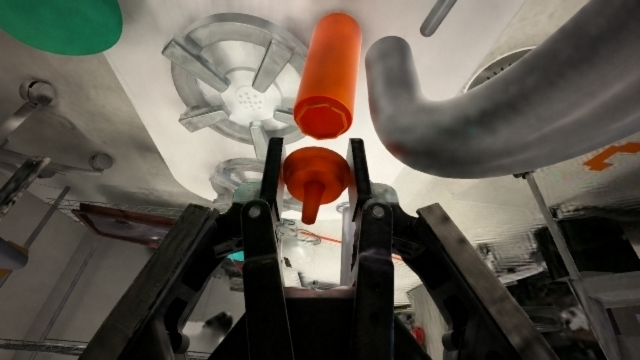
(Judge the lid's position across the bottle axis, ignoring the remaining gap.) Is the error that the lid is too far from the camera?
Yes

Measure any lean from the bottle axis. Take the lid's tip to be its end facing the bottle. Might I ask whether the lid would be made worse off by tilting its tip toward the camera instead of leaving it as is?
No

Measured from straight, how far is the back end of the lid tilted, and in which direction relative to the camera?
9.9°, toward the camera

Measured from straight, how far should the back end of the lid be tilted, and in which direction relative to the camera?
9.9°, away from the camera
